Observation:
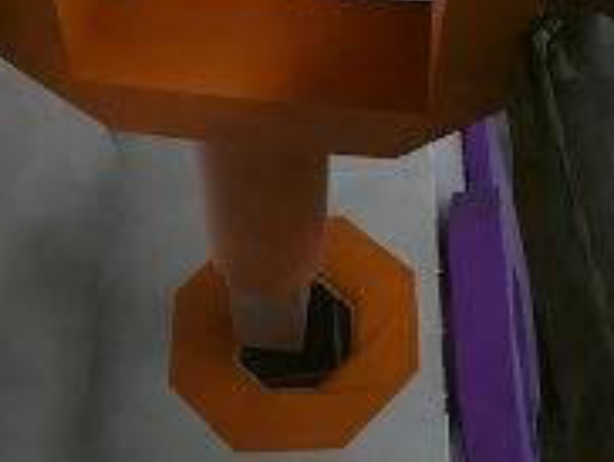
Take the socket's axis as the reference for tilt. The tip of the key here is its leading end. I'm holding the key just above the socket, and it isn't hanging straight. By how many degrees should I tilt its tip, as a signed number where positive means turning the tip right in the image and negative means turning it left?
15°
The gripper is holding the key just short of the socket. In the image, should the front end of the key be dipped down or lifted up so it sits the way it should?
up
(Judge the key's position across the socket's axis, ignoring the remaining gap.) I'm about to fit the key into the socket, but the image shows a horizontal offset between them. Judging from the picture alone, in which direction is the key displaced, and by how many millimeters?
Left, 2 mm.
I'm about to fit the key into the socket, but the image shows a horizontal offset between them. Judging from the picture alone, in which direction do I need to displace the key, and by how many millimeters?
Right, 2 mm.
